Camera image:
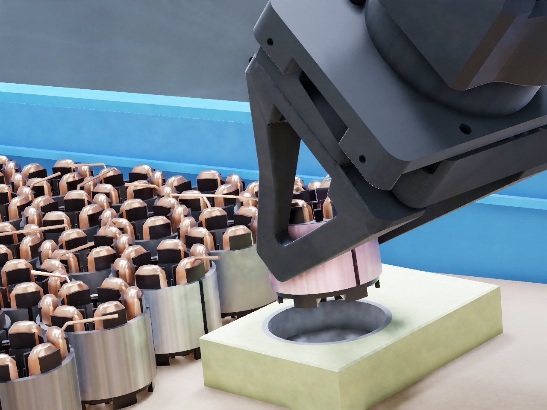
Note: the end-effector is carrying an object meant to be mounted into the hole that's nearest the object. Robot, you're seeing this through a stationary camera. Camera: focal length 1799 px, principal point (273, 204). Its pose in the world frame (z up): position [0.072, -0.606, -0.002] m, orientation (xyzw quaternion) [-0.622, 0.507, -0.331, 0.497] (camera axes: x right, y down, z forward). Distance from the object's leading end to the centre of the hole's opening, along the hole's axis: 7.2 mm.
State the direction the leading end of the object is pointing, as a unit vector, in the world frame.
[-0.07, -0.08, -0.99]
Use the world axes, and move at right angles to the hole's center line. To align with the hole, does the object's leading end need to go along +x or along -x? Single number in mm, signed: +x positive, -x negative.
-7
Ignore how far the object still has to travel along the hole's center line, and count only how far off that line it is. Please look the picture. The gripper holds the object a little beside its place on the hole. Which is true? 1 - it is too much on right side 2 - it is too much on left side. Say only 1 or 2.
1
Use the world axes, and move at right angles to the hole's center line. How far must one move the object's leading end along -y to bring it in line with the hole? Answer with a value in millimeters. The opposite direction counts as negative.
1
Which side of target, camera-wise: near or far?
Far.
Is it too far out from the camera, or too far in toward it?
Too far out from the camera, 7 mm.
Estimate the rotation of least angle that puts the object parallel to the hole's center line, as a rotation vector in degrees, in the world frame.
[5, -4, 0]
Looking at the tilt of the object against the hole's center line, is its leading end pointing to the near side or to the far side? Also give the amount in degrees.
near side, 5°
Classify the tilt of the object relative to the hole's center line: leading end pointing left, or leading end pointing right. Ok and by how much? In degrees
right, 4°
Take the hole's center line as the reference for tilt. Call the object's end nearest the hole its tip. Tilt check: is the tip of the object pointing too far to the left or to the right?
right
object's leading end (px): (328, 292)
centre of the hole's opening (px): (326, 320)
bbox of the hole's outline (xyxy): [268, 300, 386, 342]
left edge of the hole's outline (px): (267, 325)
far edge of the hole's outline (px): (325, 300)
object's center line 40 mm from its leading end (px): (310, 175)
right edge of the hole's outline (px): (386, 315)
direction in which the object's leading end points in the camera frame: [0.15, 0.97, 0.20]
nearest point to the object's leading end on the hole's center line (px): (325, 300)
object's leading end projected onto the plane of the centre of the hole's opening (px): (330, 313)
